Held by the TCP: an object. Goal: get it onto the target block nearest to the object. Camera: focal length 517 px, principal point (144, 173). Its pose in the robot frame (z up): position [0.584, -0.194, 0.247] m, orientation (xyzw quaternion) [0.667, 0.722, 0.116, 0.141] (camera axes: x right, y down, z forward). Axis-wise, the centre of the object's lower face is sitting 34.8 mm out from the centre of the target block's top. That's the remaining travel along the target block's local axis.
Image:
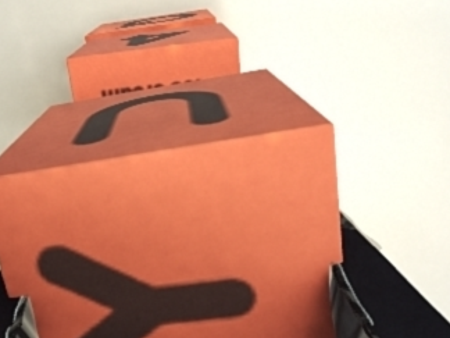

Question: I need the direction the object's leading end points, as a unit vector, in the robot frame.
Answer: [0.02, 0.00, -1.00]

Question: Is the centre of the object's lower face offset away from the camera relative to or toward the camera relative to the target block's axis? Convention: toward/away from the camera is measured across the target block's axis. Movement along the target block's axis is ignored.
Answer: Away

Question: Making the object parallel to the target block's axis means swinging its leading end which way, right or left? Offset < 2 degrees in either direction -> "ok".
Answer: ok

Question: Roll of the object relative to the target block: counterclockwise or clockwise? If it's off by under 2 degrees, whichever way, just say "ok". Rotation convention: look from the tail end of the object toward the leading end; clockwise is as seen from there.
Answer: Counterclockwise

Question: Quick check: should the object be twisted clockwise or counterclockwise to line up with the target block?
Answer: clockwise

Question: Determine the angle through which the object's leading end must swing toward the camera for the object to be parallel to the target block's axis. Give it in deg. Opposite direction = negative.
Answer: +1.3

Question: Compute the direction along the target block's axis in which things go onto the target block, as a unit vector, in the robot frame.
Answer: [0.00, 0.00, -1.00]

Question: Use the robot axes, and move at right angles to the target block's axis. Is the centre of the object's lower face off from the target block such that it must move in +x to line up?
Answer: No

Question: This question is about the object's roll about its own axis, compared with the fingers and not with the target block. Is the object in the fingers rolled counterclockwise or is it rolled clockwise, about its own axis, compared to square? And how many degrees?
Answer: 1.5 degrees counterclockwise

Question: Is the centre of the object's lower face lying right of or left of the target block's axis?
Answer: Right

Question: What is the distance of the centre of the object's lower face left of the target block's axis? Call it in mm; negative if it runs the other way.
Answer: -4

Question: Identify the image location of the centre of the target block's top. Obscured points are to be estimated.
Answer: (160, 131)

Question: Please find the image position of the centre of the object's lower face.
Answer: (173, 188)

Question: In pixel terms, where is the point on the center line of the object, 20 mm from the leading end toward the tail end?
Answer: (174, 224)

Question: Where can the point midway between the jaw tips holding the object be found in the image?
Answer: (171, 212)

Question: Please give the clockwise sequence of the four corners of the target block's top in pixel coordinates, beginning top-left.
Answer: (64, 57), (239, 35), (249, 199), (92, 214)

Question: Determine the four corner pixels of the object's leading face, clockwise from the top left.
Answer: (49, 105), (267, 67), (287, 265), (95, 290)

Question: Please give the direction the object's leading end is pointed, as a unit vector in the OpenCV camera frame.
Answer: [0.05, -0.34, 0.94]

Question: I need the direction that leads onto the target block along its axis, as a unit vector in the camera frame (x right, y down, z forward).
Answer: [0.05, -0.36, 0.93]

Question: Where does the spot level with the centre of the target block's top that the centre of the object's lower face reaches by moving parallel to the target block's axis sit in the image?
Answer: (173, 144)
